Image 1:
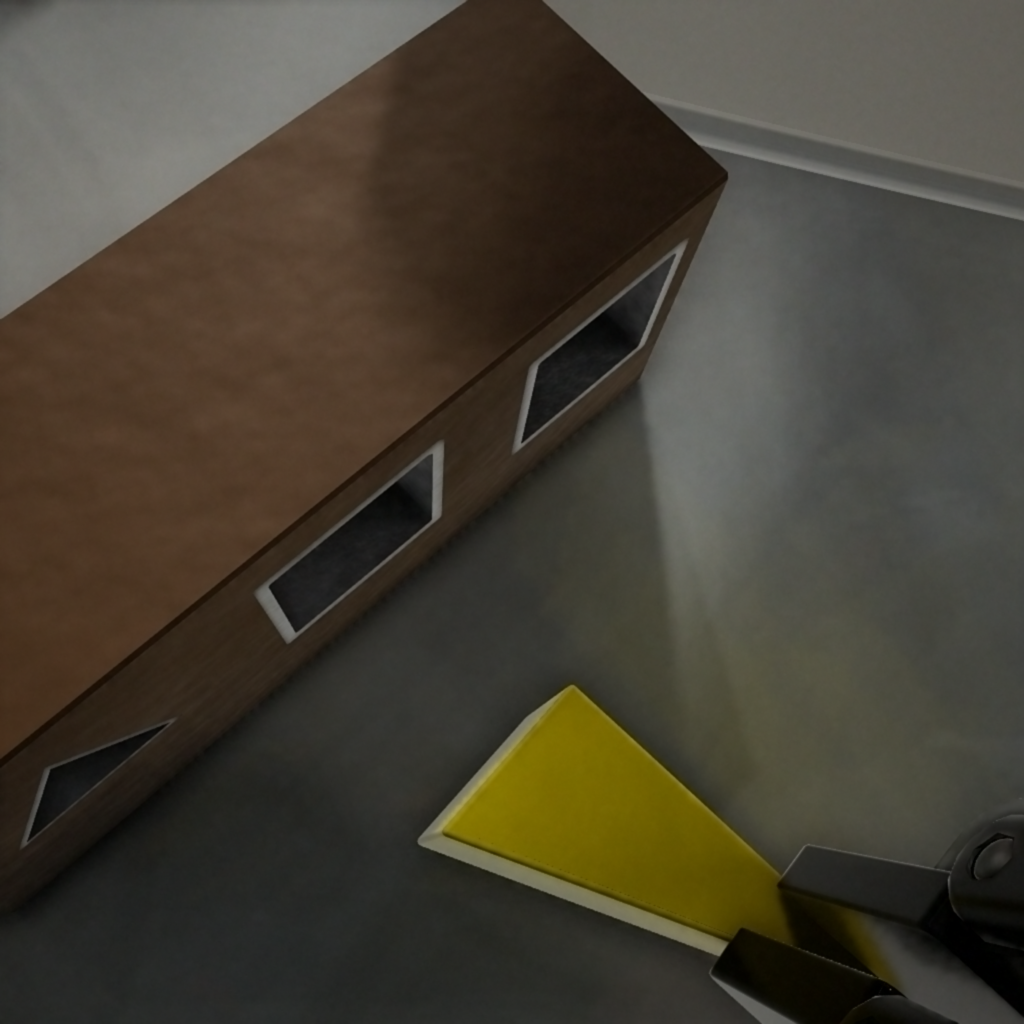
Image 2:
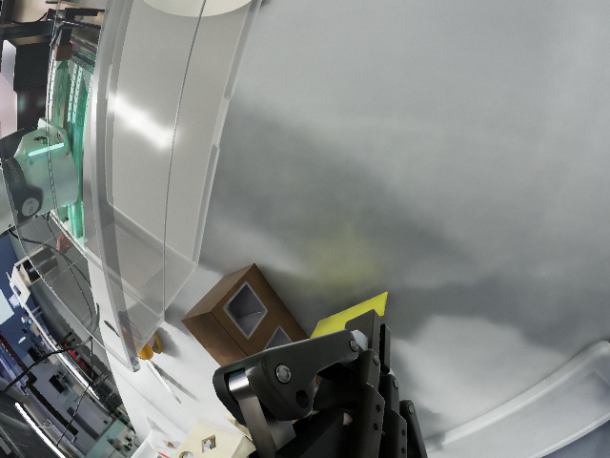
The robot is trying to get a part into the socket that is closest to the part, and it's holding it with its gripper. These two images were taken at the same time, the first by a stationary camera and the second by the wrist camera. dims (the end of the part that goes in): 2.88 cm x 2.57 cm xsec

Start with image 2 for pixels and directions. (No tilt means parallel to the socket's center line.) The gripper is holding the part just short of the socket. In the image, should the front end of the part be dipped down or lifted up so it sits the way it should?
up

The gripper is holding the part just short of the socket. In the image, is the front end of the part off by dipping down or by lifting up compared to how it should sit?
down

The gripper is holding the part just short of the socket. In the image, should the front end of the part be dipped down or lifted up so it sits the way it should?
up

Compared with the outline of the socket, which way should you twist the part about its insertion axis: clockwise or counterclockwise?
Twist it counterclockwise.

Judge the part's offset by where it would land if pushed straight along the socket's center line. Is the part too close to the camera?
No.

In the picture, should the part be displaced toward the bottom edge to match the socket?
Yes
